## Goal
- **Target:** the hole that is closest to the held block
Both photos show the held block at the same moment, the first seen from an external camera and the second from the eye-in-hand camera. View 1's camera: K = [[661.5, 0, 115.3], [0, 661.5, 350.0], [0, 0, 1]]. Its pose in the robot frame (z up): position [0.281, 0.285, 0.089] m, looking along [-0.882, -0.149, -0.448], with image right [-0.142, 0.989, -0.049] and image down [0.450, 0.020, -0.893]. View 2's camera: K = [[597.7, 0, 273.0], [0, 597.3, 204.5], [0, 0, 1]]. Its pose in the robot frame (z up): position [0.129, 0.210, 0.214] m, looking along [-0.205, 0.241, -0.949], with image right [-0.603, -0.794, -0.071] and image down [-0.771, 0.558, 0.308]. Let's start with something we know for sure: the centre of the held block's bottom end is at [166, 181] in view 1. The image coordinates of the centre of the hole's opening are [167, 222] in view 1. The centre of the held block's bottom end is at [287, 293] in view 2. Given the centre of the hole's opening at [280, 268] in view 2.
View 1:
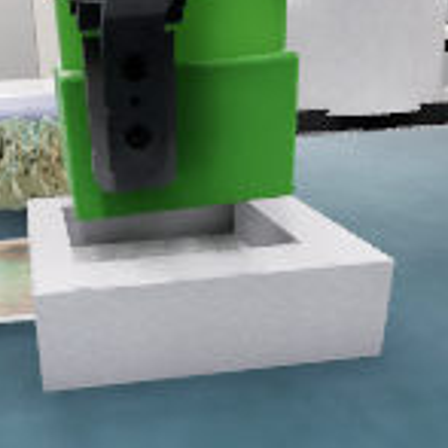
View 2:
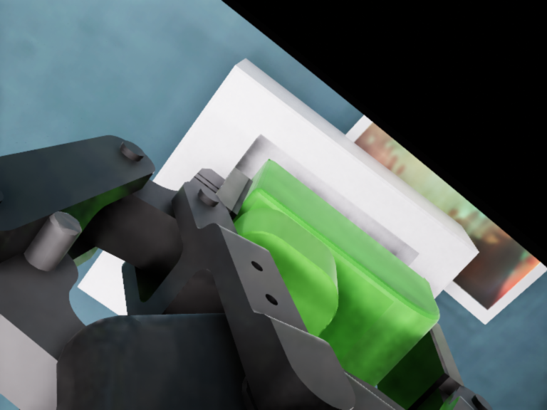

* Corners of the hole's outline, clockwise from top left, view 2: [260, 133], [420, 253], [298, 385], [147, 281]
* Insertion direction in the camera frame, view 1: [0.05, 0.89, 0.45]
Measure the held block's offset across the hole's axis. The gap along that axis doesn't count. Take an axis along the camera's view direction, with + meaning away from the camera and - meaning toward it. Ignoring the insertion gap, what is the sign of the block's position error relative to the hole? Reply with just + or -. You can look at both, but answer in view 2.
+
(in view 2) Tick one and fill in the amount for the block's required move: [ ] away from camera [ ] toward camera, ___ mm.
Toward camera, 3 mm
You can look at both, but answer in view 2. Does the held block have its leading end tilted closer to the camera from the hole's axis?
No
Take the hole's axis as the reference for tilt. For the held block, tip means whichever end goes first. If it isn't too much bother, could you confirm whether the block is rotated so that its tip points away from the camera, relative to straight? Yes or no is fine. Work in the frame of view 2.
Yes
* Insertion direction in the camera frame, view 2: [0.07, -0.31, 0.95]
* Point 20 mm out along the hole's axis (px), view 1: [166, 160]
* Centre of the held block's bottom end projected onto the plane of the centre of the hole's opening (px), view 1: [166, 219]
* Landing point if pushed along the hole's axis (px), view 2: [288, 276]
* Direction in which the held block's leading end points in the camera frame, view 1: [0.08, 0.87, 0.48]
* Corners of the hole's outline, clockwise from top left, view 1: [60, 206], [235, 191], [302, 243], [74, 264]
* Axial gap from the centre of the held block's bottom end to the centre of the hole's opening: 12 mm
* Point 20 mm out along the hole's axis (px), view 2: [276, 294]
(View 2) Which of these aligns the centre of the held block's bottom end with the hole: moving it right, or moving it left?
Left
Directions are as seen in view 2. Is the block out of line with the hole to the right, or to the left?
right
